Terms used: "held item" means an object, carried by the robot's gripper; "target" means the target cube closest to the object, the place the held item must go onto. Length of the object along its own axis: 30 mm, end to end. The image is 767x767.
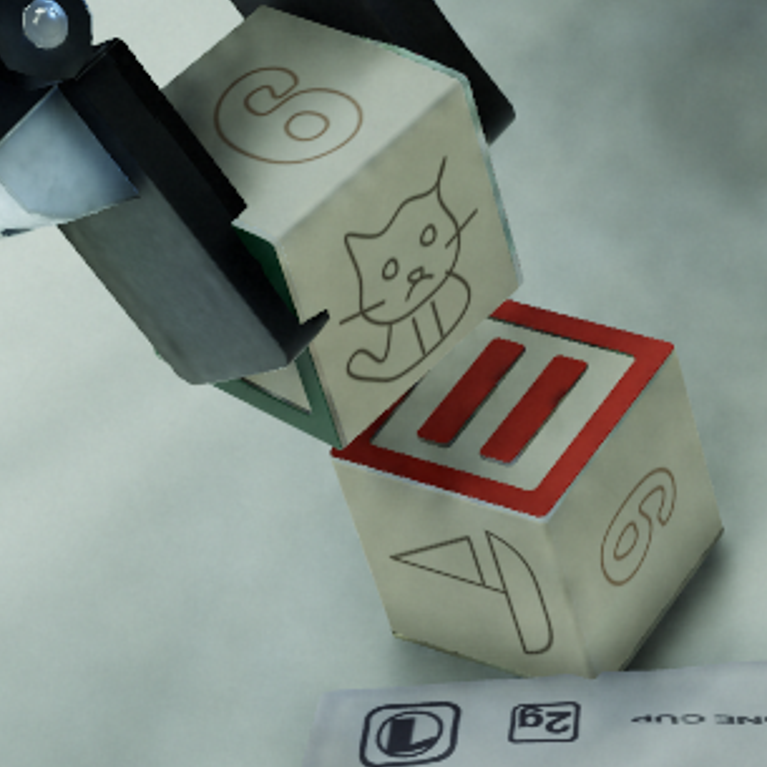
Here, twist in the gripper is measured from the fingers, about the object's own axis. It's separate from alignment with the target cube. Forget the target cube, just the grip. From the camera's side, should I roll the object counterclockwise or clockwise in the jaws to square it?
counterclockwise
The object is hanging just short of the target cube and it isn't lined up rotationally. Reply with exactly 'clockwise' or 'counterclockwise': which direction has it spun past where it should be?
clockwise
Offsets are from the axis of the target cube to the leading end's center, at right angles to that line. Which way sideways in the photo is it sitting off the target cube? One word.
left
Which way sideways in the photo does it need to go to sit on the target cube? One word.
right
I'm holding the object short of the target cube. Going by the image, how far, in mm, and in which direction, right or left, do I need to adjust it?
14.3 mm, right
